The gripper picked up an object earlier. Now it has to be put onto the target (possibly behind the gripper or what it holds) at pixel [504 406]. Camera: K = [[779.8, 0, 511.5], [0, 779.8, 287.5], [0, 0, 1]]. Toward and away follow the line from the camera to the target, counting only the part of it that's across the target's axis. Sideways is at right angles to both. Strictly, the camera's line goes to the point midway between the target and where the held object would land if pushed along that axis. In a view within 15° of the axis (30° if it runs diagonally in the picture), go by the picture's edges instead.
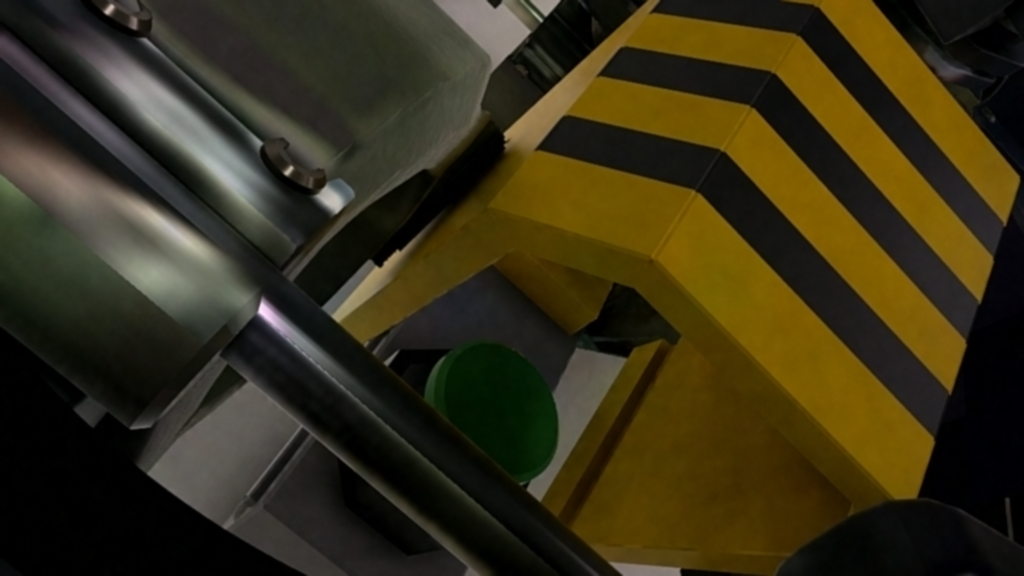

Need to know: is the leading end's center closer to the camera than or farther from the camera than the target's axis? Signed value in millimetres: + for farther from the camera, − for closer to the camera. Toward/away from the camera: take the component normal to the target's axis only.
-4.0
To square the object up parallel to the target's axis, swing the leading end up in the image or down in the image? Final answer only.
down
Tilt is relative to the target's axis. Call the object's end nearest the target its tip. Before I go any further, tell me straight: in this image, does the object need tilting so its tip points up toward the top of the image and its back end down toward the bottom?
No
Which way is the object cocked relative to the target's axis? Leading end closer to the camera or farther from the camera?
farther
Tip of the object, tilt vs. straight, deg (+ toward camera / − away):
-15°
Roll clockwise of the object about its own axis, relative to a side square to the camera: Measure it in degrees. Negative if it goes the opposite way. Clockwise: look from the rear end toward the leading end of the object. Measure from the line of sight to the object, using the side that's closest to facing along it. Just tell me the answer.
-29
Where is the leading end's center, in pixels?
(494, 358)
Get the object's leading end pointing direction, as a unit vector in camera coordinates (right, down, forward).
[-0.46, 0.25, 0.85]
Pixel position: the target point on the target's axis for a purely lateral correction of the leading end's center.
(531, 389)
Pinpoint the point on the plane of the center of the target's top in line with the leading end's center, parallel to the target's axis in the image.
(467, 376)
